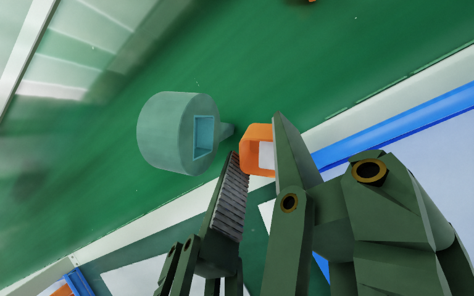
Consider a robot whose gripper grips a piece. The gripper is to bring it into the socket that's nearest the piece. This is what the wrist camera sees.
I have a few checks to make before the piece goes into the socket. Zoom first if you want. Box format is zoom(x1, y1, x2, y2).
zoom(160, 80, 300, 220)
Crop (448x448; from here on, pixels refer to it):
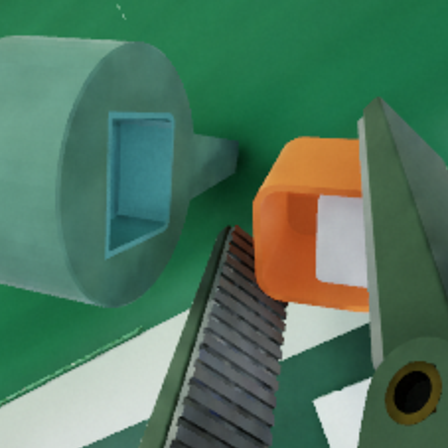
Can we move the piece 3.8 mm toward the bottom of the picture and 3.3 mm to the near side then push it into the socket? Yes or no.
No. That move goes the wrong way. Tilt the piece's rear end 3° toward the bottom of the picture, pivoting on its leading end. Twist it 18° clockwise, as seen from its rear end. Move the piece 3.8 mm toward the top of the picture and 3.3 mm to the near side. Then slide it straight in.
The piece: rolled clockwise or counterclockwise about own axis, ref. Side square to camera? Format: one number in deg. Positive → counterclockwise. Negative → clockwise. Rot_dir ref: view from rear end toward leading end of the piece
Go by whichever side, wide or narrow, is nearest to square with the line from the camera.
30
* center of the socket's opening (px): (143, 179)
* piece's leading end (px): (269, 211)
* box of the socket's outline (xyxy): [109, 118, 172, 251]
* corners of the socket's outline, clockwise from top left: (112, 118), (172, 118), (167, 224), (109, 251)
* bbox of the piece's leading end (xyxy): [251, 142, 283, 289]
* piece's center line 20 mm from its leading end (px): (345, 219)
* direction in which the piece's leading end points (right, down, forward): [-0.96, -0.10, 0.27]
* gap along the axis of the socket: 36.7 mm
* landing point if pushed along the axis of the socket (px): (147, 193)
